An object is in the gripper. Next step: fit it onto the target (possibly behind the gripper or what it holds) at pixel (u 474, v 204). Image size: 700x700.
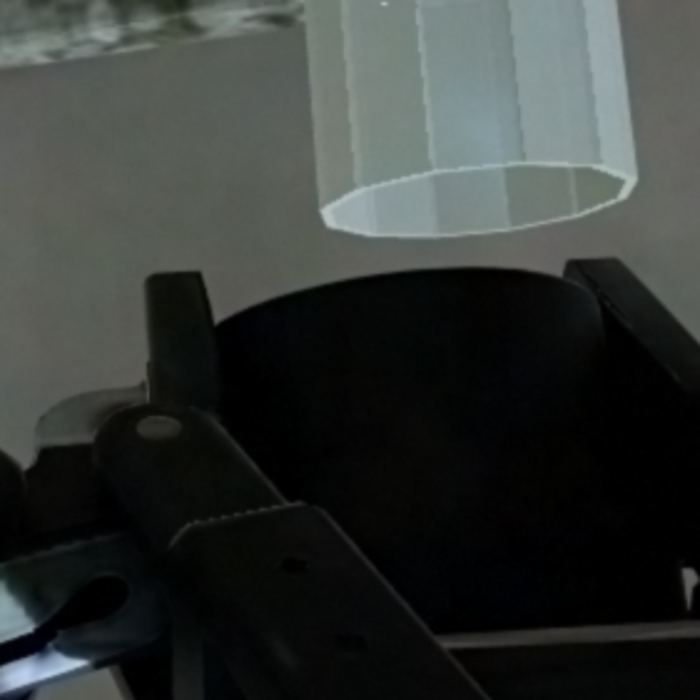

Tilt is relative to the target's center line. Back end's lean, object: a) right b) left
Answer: a
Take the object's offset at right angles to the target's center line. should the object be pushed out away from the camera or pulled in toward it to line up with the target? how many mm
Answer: pushed out away from the camera, 20 mm
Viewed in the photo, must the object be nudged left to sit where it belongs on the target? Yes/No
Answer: No
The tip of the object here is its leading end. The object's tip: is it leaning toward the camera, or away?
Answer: away
